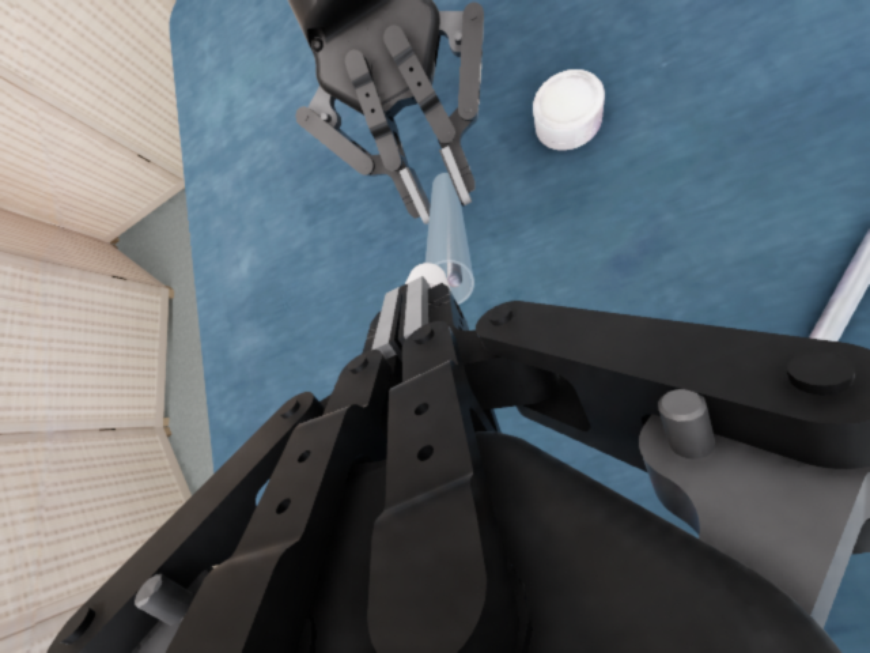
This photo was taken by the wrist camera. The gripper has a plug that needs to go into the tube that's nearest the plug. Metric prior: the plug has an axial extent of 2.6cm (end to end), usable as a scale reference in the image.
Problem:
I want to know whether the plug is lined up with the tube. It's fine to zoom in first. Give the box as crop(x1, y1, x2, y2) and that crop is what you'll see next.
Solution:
crop(350, 200, 510, 360)
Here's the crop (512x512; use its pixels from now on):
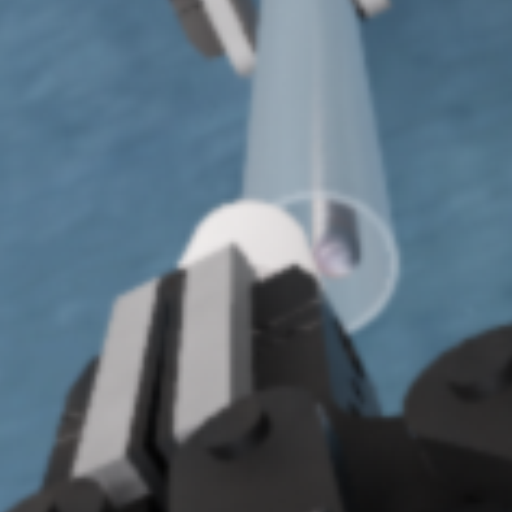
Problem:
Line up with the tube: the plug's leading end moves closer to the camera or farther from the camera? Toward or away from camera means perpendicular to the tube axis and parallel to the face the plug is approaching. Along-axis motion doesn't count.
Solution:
Farther
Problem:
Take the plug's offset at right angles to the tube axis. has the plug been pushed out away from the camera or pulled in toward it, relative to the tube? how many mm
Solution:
pulled in toward the camera, 2.4 mm
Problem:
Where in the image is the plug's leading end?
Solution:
(250,256)
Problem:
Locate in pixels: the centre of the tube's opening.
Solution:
(317,269)
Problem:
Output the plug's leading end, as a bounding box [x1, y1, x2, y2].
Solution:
[189, 199, 310, 311]
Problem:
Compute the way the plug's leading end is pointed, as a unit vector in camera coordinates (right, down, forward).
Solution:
[0.01, -0.49, 0.87]
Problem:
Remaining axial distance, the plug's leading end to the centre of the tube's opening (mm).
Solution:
1.7 mm
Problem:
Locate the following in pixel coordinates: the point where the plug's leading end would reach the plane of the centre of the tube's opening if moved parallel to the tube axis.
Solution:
(250,251)
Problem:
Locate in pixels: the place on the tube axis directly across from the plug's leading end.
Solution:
(317,274)
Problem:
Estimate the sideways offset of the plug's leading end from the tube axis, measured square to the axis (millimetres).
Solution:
8.9
